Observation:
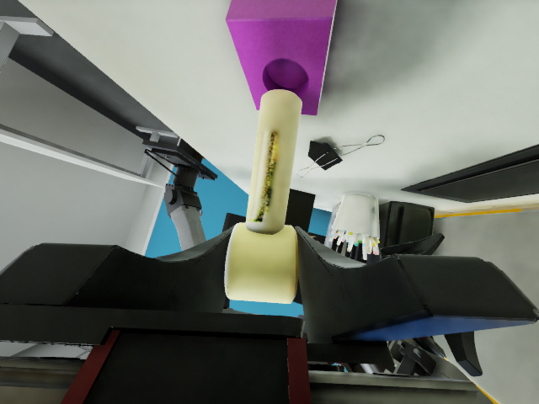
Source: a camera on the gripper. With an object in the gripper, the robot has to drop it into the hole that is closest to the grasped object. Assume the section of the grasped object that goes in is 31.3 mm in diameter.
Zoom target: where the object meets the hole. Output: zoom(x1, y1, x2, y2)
zoom(120, 50, 360, 290)
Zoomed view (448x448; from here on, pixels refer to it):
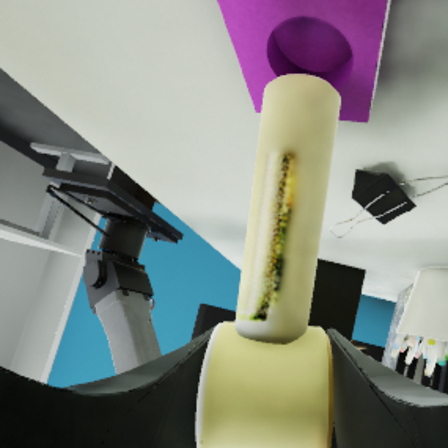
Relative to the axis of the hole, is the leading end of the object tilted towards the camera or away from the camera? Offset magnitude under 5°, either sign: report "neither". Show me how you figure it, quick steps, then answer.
If it were straight, the object would be seen about 51° from end-on
It's seen about 64° from end-on
Its tail end leans 64 - 51 = 13° away from the camera, so its leading end points towards the camera
Answer: towards
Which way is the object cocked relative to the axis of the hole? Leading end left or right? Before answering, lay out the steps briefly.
Leading end at (301, 92)
50 mm back along its center line: (289, 217)
If it were straight, that would be at (272, 207)
The difference has a component of 20.4 px right
At about 2.5 px/mm, that's 20.4 / 2.5 = 8.2 mm
Its tail end leans asin(8.2 / 50) = 9° that way, so its leading end points left
Answer: left
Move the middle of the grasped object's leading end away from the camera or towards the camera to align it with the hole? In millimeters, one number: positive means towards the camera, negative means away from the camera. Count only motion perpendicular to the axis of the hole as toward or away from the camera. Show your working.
Leading end at (301, 92), hole at (309, 60)
Gap along the axis ≈ 11.9 mm
Pushed straight in, it lands at (307, 66)
Its miss has a component of 5.7 px away from the camera
Scale that way ≈ 2.08 px/mm
Offset = 5.7 / 2.08 = 2.7 mm
Answer: 2.7
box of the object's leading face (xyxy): [265, 70, 337, 109]
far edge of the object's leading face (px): (295, 108)
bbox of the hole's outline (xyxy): [266, 16, 353, 94]
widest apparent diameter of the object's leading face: 72 px
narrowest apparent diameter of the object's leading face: 38 px
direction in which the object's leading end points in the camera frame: [0.09, -0.99, -0.10]
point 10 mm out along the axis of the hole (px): (303, 82)
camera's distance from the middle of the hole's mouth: 15.1 cm
